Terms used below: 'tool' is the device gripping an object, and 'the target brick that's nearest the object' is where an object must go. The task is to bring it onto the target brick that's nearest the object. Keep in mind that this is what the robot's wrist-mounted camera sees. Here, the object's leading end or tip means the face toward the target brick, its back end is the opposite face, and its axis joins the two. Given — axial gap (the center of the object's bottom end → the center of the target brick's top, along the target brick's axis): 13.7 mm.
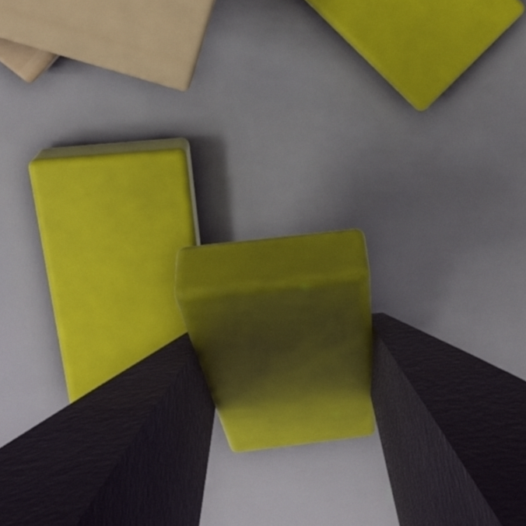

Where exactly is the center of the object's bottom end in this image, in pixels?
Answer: (288, 329)

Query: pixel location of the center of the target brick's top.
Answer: (123, 293)

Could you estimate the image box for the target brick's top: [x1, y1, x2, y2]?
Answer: [24, 153, 210, 423]

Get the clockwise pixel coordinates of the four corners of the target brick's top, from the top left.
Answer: (24, 162), (188, 153), (210, 408), (64, 423)

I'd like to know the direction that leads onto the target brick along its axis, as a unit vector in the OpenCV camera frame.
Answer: [-0.15, -0.28, 0.95]

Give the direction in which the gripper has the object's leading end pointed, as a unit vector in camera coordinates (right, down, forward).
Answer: [-0.12, -0.72, 0.69]

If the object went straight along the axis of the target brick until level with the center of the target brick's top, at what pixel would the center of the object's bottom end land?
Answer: (283, 282)

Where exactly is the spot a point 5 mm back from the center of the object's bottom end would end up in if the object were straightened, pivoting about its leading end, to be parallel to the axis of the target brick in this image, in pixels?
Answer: (289, 350)

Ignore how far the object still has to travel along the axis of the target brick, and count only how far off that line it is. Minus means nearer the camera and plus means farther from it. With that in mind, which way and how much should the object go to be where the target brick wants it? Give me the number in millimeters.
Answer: +3.9 mm

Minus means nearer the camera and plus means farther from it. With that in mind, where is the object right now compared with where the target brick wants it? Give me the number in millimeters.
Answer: -3.9 mm

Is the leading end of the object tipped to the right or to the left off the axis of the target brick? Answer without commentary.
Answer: Left

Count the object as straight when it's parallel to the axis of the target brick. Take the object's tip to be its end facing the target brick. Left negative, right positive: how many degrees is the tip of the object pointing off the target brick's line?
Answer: -4°

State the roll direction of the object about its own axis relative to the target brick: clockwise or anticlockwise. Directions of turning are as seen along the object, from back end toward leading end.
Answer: Anticlockwise

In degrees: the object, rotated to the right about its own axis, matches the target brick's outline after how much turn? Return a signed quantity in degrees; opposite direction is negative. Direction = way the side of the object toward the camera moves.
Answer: 4

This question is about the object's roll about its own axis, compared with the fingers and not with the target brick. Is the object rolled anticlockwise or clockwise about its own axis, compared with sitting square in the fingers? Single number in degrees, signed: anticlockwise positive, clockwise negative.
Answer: 2

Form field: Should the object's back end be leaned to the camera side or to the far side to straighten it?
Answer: The back end should be leaned 29° to the camera side.

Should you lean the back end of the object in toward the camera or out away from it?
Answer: toward
